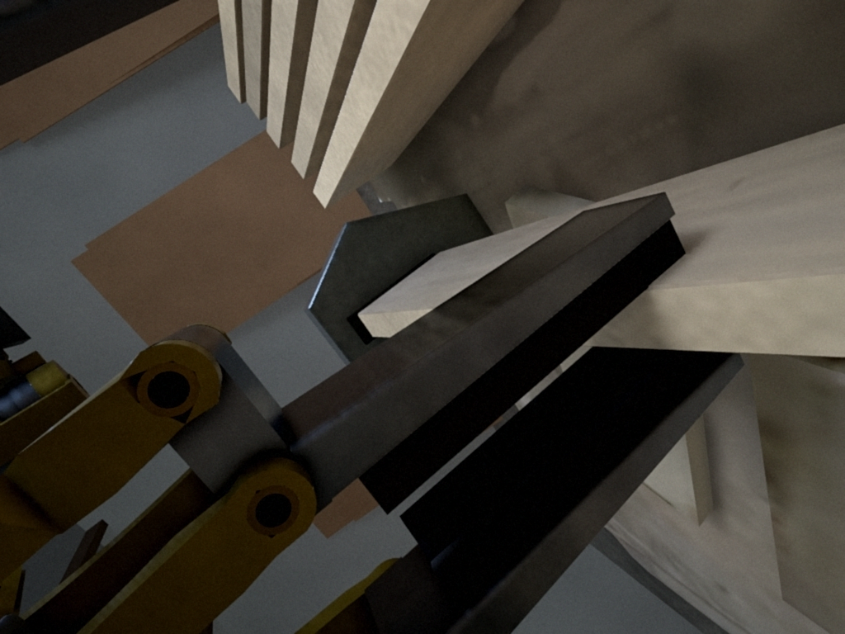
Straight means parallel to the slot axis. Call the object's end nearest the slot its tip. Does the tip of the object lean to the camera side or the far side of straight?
It leans to the camera side, by 9°.

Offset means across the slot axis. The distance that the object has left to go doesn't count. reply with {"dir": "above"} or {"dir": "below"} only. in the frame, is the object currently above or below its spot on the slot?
{"dir": "above"}
